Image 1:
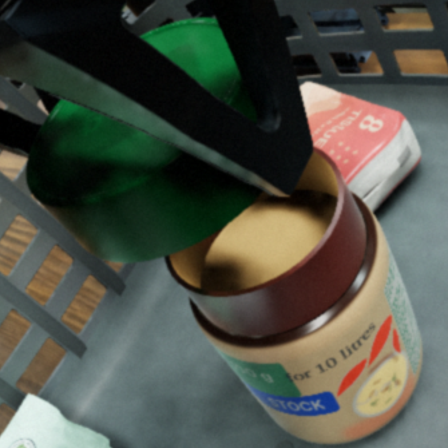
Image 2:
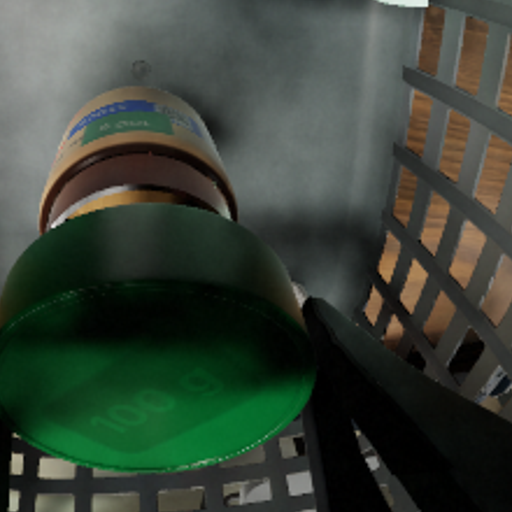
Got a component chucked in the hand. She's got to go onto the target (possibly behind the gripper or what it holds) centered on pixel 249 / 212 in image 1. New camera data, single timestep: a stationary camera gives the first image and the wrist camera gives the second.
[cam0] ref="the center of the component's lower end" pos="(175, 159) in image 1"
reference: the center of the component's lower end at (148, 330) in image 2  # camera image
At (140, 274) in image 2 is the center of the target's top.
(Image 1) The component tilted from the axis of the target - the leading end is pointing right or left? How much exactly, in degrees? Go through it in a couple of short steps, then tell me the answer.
Leading end at (175, 159)
10 mm back along its center line: (153, 132)
If it were straight, that would be at (152, 132)
The difference has a component of 0.3 px right
At about 3.88 px/mm, that's 0.3 / 3.88 = 0.1 mm
Its tail end leans asin(0.1 / 10) = 1° that way, so its leading end points left
Answer: left, 1°

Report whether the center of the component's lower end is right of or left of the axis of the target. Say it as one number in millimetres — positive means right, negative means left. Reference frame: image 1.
-7.9

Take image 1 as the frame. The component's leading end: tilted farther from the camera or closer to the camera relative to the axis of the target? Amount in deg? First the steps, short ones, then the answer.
If it were straight, the component would be seen about 60° from end-on
It's seen about 59° from end-on
Its tail end leans 60 - 59 = 1° closer to the camera, so its leading end points farther from the camera
Answer: farther, 1°

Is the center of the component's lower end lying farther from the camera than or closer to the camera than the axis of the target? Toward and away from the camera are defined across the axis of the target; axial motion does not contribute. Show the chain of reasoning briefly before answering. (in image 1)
Image 1: leading end at (175, 159), target at (249, 212)
Image 2: leading end at (148, 330), target at (140, 274)
Let g be the gap along the axis, d the offset away from image 1's camera, and s the offset to the right in image 1
s ≈ -7.9 mm
In image 1 it looks 21.3 mm out along the axis: 0.79 g + 0.61 d + 0.02 s = 21.3
In image 2 it looks 1.2 mm across the axis (right is positive): 0.85 d - 0.52 s = 1.2
Solving: g = 29.8 mm, d = -3.4 mm
Answer: closer

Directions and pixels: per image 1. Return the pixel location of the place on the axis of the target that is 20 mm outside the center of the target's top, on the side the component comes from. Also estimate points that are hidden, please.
(213, 162)

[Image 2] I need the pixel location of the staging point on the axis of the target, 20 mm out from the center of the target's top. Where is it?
(142, 324)

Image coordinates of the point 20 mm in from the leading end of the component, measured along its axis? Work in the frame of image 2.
(150, 404)

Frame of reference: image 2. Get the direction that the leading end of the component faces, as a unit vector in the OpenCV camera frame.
[-0.03, -0.60, 0.80]

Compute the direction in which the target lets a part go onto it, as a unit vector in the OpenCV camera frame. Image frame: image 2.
[-0.05, -0.60, 0.80]

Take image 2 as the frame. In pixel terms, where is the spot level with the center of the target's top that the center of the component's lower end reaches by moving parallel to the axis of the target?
(144, 251)

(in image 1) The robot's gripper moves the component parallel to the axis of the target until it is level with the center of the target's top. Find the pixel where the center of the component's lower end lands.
(231, 234)

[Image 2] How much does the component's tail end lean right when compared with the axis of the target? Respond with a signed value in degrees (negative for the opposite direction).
-1
